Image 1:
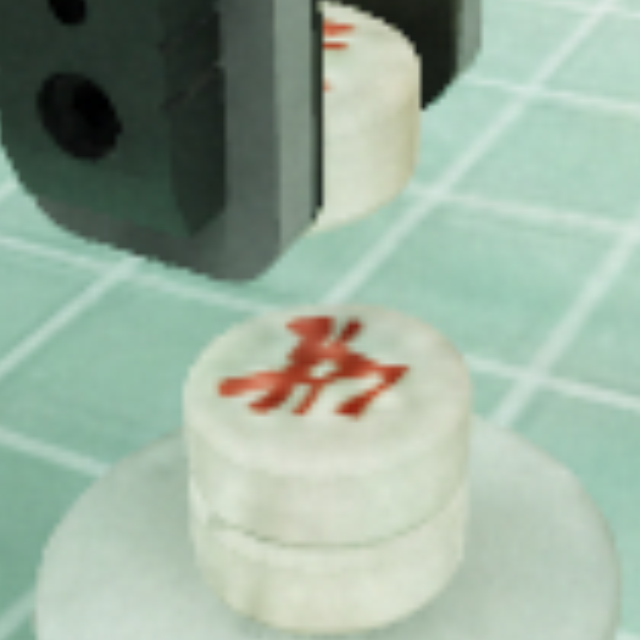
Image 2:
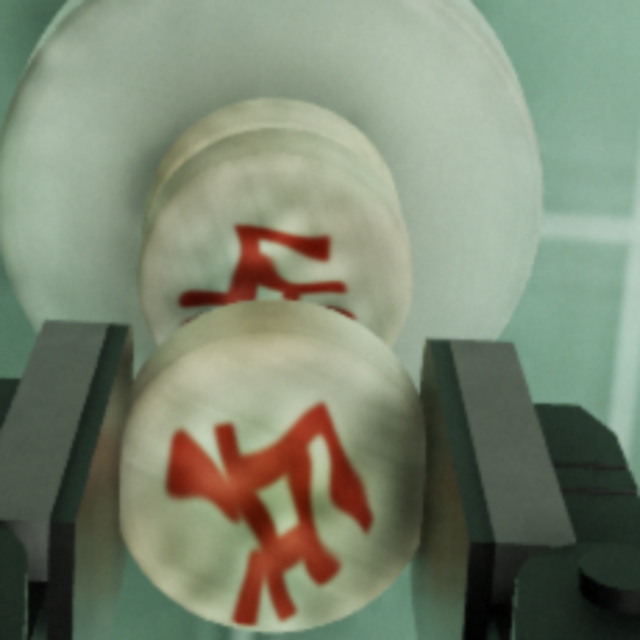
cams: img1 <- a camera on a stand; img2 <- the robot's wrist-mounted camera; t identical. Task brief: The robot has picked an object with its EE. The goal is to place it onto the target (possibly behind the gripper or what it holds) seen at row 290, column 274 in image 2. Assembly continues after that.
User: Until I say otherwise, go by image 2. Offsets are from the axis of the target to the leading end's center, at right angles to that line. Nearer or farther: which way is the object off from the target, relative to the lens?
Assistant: Farther

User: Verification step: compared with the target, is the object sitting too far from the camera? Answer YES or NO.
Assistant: YES

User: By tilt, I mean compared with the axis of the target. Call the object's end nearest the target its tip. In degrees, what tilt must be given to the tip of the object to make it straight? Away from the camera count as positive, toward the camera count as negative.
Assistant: -3.2°

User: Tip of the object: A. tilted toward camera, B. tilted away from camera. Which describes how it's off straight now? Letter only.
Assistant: B
